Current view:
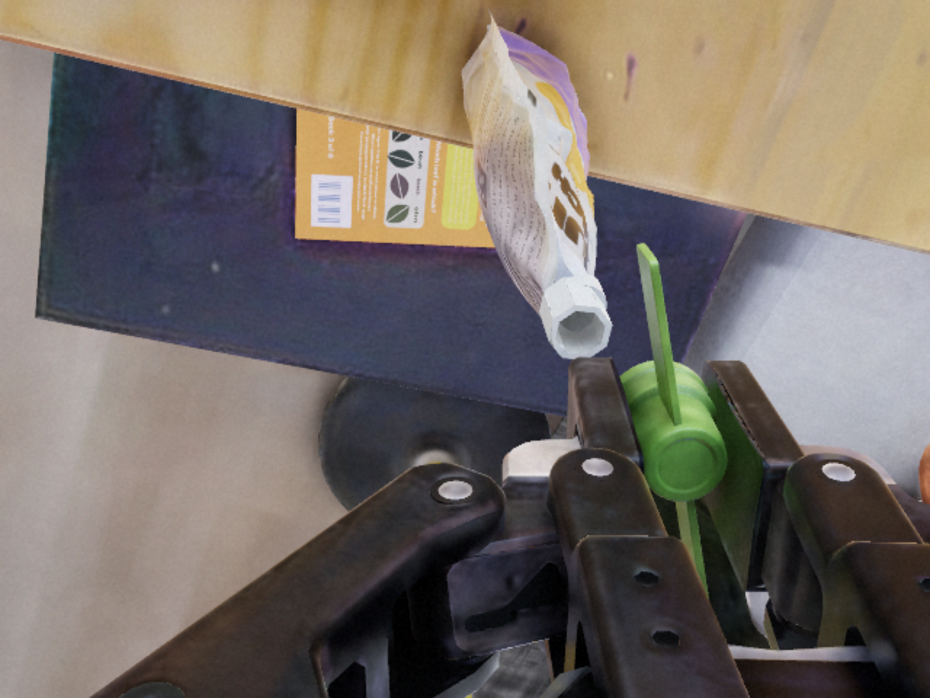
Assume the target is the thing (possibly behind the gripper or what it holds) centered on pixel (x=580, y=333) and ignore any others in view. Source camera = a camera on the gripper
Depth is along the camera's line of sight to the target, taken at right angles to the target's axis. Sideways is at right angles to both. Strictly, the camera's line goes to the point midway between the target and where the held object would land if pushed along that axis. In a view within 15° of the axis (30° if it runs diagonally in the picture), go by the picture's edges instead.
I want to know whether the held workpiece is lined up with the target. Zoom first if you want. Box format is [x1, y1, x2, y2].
[440, 200, 750, 510]
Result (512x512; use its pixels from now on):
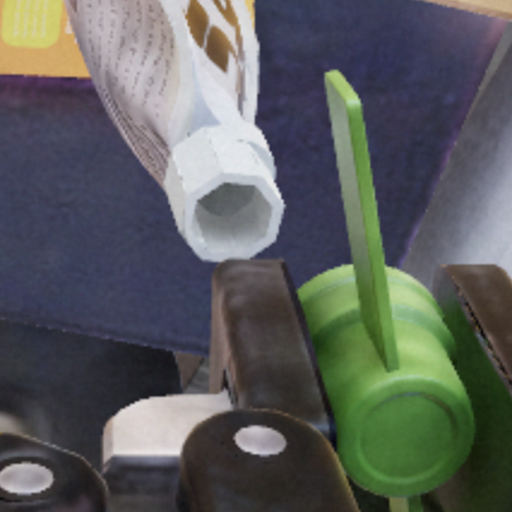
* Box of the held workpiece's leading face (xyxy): [266, 261, 441, 421]
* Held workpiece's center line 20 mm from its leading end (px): (409, 440)
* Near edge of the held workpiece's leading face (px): (325, 269)
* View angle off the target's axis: 31°
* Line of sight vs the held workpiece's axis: 30°
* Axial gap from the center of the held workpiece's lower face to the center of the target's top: 28.1 mm
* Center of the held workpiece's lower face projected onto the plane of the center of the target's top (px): (296, 211)
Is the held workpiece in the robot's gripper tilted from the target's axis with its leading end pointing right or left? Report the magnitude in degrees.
Left, 3°
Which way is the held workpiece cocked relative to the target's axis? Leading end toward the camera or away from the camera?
Away
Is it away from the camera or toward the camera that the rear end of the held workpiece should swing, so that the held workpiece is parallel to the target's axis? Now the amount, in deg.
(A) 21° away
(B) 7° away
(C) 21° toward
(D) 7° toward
B
